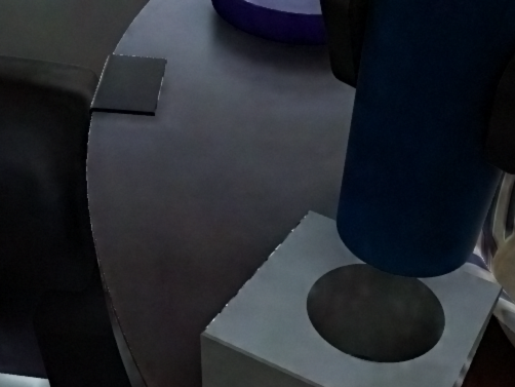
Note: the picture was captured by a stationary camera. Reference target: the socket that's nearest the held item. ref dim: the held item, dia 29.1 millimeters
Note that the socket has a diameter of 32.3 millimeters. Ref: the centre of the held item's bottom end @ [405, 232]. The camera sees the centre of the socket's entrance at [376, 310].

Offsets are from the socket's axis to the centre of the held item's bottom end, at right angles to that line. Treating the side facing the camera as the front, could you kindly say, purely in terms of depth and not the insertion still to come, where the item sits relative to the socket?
Behind it

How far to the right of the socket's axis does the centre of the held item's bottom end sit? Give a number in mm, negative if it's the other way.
2.0

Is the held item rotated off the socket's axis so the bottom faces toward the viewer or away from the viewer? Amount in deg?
Away, 1°

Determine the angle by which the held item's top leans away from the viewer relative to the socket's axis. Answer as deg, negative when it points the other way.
-1

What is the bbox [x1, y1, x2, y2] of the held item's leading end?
[335, 189, 474, 280]

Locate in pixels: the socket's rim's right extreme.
[445, 326]

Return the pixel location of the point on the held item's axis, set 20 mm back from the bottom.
[427, 145]

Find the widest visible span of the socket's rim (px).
140 px

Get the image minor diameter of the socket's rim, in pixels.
96 px

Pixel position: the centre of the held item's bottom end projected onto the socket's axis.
[394, 234]

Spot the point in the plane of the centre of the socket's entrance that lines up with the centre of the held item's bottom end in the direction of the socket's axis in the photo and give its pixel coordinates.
[385, 307]
